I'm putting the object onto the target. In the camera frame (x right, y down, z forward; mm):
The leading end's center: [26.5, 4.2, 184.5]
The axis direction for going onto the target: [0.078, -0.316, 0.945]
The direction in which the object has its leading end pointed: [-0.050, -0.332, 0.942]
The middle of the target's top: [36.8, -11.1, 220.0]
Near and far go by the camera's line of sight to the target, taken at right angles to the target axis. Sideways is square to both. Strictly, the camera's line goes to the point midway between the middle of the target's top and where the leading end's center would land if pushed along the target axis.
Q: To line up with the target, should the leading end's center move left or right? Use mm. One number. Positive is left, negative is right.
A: -7.9

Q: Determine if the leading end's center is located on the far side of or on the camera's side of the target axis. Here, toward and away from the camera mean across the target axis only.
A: Far side

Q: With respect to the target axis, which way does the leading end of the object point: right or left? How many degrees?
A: Left, 7°

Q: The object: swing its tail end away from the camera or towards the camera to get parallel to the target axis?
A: Towards
